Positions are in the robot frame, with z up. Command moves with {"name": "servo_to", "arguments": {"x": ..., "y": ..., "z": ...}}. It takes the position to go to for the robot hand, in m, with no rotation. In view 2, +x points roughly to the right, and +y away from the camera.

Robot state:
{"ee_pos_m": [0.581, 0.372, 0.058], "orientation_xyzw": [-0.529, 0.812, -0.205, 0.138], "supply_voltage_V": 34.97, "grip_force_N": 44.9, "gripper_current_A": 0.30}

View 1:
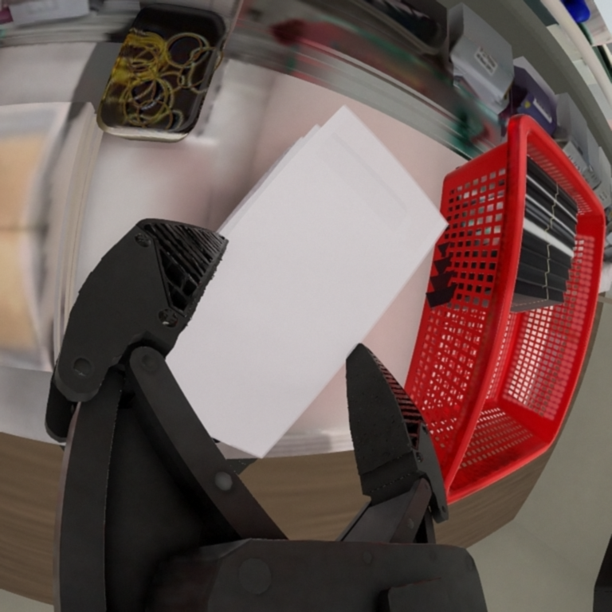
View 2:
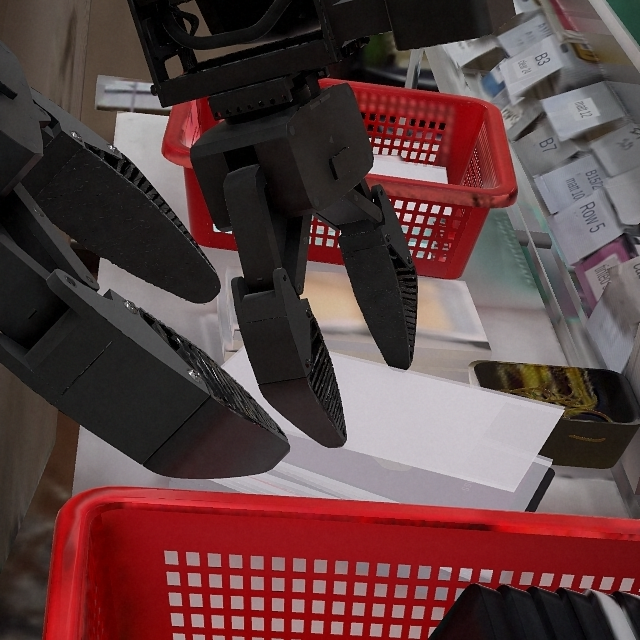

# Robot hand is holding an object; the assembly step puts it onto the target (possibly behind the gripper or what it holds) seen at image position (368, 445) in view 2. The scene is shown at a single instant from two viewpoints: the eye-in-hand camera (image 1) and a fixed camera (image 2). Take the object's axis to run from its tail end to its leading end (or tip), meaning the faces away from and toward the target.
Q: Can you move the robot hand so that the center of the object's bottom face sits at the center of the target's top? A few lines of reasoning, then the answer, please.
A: Now at [0.581, 0.372, 0.058]
Move by [0.000, -0.001, -0.021]
x: 0.581 + 0.000 = 0.581
y: 0.372 - 0.001 = 0.371
z: 0.058 - 0.021 = 0.037
Answer: {"name": "servo_to", "arguments": {"x": 0.581, "y": 0.371, "z": 0.037}}

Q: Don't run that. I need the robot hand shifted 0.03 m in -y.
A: {"name": "servo_to", "arguments": {"x": 0.581, "y": 0.342, "z": 0.058}}
